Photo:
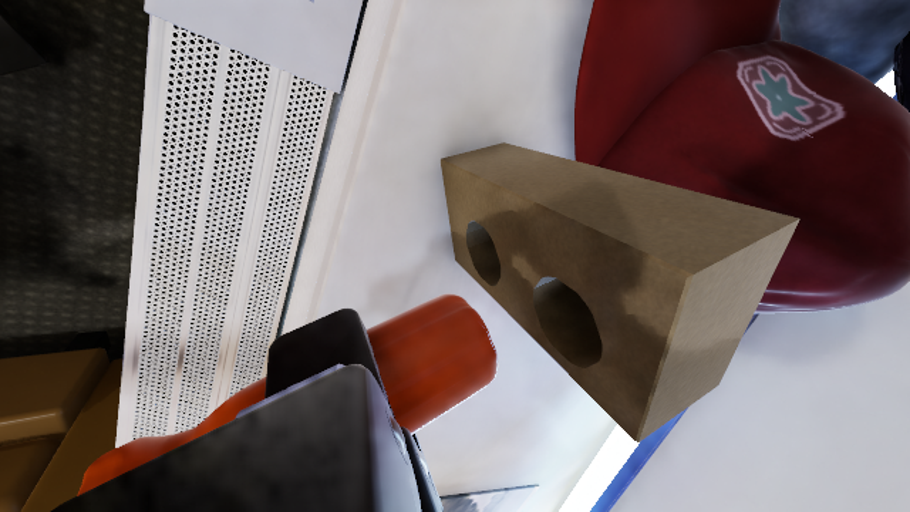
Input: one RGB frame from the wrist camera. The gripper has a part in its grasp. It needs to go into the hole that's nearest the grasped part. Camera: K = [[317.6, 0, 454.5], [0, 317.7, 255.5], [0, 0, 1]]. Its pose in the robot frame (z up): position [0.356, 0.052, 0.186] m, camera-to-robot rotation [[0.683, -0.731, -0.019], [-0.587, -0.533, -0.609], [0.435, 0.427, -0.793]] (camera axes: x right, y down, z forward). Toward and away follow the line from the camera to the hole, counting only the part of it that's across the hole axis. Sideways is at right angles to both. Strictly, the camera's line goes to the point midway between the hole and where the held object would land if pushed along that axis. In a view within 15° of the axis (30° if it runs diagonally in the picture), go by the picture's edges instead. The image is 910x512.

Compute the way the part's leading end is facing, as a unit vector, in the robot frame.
[0.85, -0.52, -0.06]
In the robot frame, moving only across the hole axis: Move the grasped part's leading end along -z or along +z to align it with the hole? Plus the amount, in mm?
6 mm +z
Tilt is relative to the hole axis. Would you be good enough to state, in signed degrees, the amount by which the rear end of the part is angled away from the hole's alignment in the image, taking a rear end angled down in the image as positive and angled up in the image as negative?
+4°
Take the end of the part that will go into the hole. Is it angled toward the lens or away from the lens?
Away from the lens
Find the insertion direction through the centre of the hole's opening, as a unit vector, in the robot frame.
[0.84, -0.54, 0.00]
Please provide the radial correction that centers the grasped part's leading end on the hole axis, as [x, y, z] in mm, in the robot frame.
[-3.2, -5.0, 6.0]
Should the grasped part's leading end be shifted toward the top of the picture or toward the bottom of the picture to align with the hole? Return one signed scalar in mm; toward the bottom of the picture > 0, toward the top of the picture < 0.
8
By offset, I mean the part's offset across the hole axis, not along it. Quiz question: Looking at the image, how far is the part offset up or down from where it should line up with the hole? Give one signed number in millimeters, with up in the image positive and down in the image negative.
+8 mm
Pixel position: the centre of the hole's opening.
x=563, y=322
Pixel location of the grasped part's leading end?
x=476, y=332
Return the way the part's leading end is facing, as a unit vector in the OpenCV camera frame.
[0.86, -0.37, 0.35]
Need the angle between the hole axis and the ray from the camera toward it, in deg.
59
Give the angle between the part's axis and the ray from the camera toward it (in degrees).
72
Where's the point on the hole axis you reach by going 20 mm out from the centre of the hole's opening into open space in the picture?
x=511, y=348
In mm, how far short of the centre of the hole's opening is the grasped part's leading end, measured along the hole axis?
28 mm
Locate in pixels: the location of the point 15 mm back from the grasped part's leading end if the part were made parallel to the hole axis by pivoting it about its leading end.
x=430, y=353
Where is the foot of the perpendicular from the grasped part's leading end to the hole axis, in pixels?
x=488, y=359
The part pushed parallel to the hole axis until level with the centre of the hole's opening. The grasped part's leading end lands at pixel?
x=551, y=298
